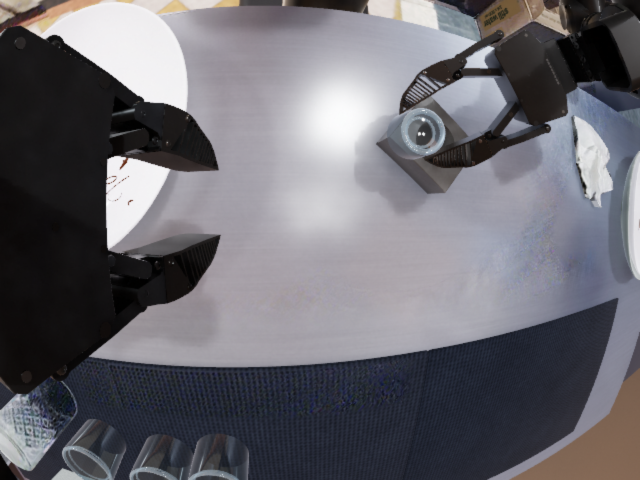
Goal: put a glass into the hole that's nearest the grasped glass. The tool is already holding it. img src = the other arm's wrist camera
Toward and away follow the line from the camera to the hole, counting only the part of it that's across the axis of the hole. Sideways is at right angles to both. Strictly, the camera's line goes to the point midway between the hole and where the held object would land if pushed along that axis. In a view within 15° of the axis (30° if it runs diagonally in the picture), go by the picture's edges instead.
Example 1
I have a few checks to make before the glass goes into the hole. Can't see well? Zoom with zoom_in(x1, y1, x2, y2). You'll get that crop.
zoom_in(300, 60, 490, 250)
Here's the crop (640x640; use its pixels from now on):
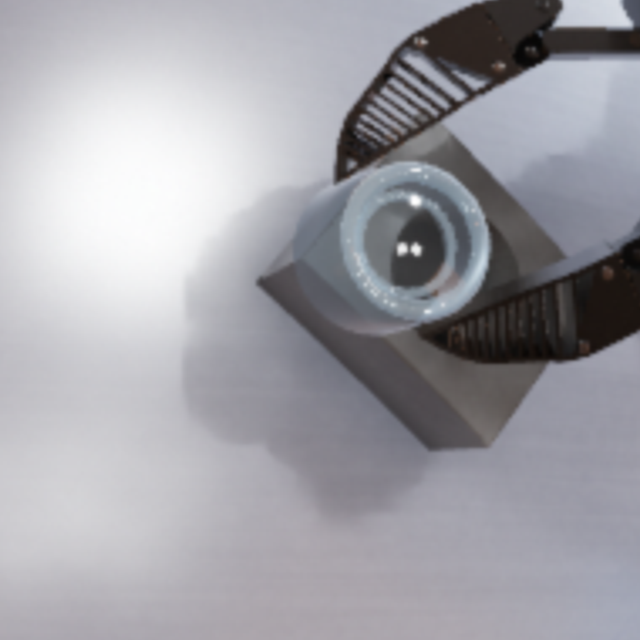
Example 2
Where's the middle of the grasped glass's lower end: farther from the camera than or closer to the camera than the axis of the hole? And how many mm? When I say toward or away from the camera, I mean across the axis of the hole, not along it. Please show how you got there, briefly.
Leading end at [370, 255], hole at [458, 278]
Gap along the axis ≈ 11.7 mm
Pushed straight in, it lands at [355, 262]
Its miss has a component of 89.2 px closer to the camera
Scale that way ≈ 2.58 px/mm
Offset = 89.2 / 2.58 = 34.6 mm
=> closer, 34.6 mm
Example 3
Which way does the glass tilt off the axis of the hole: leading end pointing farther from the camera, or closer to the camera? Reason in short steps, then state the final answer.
If it were straight, the glass would be seen about 29° from end-on
It's seen about 19° from end-on
Its back end leans 29 - 19 = 10° closer to the camera, so its leading end points farther from the camera
=> farther
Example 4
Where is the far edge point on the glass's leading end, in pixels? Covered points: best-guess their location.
[439, 229]
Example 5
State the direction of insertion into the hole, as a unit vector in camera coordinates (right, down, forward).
[-0.15, -0.12, 0.98]
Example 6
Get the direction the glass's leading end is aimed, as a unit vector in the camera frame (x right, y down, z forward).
[-0.02, -0.23, 0.97]
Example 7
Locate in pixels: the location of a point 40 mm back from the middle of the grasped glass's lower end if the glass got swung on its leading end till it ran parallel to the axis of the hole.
[433, 227]
